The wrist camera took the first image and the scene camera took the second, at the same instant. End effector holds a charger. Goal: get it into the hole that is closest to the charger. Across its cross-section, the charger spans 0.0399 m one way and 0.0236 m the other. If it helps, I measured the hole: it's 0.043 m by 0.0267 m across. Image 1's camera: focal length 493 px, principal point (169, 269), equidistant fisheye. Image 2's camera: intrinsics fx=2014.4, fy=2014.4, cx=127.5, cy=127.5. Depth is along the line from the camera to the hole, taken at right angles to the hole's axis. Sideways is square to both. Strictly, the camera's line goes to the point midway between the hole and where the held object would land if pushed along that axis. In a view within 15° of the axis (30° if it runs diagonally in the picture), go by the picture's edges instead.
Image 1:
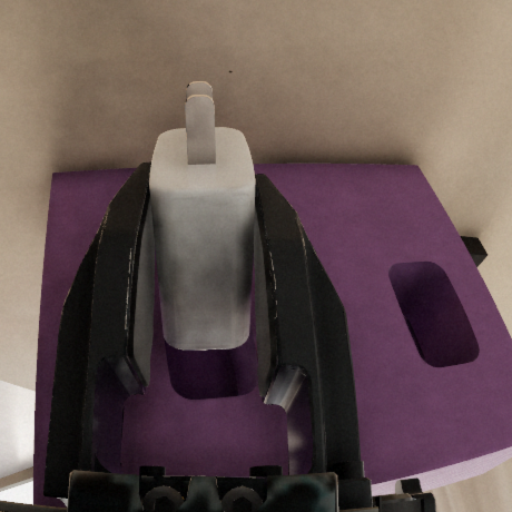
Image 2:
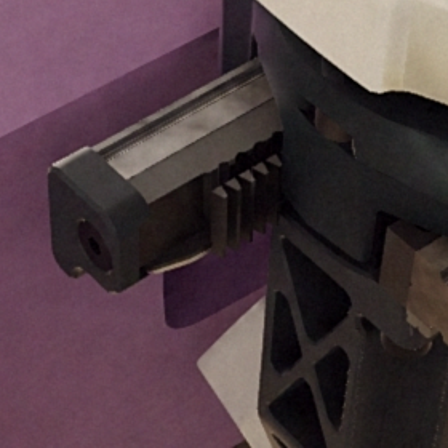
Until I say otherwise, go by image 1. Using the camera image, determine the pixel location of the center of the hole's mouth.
(208, 332)
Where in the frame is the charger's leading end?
(205, 301)
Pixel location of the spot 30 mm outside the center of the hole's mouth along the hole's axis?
(219, 269)
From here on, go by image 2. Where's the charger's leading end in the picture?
(285, 294)
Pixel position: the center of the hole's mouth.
(240, 231)
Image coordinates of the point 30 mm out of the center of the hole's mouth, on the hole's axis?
(359, 391)
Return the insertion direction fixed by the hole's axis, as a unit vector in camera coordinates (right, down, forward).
[-0.52, -0.71, 0.48]
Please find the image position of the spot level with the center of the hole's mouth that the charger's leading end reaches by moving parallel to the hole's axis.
(246, 241)
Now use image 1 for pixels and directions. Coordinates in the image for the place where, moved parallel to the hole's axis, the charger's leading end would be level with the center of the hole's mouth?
(202, 321)
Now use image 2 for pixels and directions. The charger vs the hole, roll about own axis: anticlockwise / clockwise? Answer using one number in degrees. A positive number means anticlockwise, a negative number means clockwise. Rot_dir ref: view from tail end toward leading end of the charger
-8
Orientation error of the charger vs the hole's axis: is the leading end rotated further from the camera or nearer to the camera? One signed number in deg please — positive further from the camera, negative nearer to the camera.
-17
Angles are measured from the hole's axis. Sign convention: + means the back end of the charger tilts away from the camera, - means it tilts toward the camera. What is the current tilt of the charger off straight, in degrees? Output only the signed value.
+17
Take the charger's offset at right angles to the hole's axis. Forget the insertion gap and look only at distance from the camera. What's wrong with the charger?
Too far from the camera.
